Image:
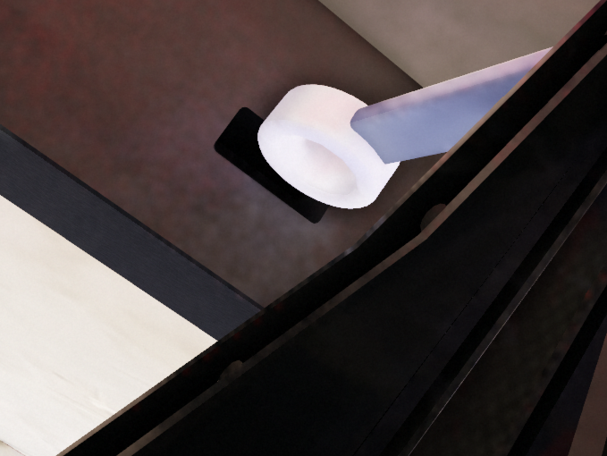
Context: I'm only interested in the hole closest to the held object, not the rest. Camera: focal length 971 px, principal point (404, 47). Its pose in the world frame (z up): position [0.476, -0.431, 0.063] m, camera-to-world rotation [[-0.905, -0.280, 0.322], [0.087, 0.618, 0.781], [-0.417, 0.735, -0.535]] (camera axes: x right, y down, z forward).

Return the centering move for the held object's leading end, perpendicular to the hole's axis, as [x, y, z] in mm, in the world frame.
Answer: [-0.1, 0.1, 0.3]

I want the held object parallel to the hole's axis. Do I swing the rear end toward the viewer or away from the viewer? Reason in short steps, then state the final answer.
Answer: If it were straight, the held object would be seen about 29° from end-on
It's seen about 33° from end-on
Its rear end leans 33 - 29 = 4° away from the viewer, so its leading end points toward the viewer
=> Toward

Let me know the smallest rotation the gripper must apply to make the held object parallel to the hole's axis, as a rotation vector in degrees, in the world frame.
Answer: [-1, 1, 6]

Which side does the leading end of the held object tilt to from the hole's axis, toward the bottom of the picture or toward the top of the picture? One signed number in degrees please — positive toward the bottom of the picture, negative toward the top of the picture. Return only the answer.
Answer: -4

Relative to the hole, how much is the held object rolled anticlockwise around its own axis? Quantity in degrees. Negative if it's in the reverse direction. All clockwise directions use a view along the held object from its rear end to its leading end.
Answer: -2

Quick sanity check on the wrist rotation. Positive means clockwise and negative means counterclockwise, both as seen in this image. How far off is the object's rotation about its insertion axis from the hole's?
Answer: 2°
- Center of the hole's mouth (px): (280, 165)
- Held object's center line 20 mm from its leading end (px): (382, 134)
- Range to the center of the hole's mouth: 13.6 cm
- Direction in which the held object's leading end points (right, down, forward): [-0.62, 0.23, 0.75]
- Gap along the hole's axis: 3.8 mm
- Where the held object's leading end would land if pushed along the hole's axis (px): (280, 163)
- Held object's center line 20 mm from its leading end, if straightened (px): (368, 128)
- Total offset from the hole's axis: 0.3 mm
